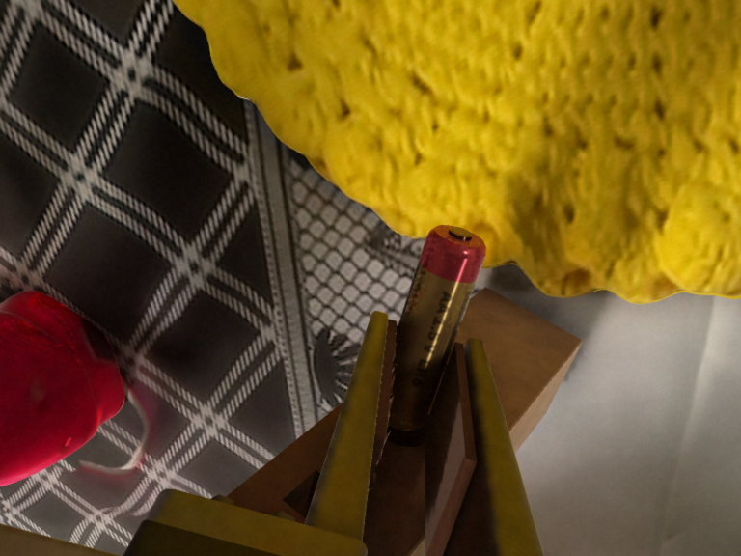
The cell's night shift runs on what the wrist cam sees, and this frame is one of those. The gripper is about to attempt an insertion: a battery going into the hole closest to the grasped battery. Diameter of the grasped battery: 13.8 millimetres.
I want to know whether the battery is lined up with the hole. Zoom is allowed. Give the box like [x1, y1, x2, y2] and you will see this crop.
[260, 250, 520, 510]
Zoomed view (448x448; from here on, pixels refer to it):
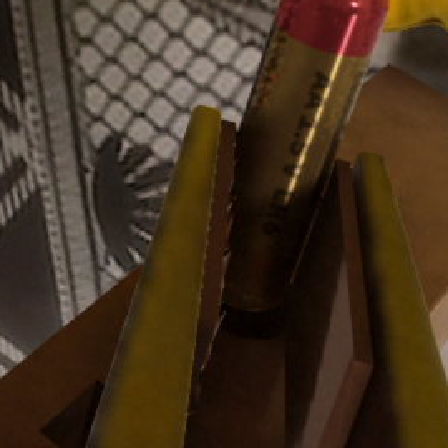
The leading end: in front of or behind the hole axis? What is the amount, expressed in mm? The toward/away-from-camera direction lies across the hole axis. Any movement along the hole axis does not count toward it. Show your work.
Leading end at [238, 283], hole at [245, 296]
Gap along the axis ≈ 4.4 mm
Pushed straight in, it lands at [231, 305]
Its miss has a component of 13.2 px toward the viewer
Scale that way ≈ 4.7 px/mm
Offset = 13.2 / 4.7 = 2.8 mm
So: In front, 2.8 mm
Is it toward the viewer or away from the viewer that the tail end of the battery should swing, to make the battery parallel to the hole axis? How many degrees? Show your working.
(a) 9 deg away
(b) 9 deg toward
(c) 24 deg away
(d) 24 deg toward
If it were straight, the battery would be seen about 48° from end-on
It's seen about 57° from end-on
Its tail end leans 57 - 48 = 9° away from the viewer, so its leading end points toward the viewer
So: b
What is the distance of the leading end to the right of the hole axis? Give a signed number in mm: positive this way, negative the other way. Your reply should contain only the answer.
-1.6
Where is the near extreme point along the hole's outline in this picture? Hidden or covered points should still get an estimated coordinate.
[232, 334]
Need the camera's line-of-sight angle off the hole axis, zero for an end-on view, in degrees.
48 deg
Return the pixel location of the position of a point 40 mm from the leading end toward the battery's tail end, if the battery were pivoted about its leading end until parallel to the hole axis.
[317, 58]
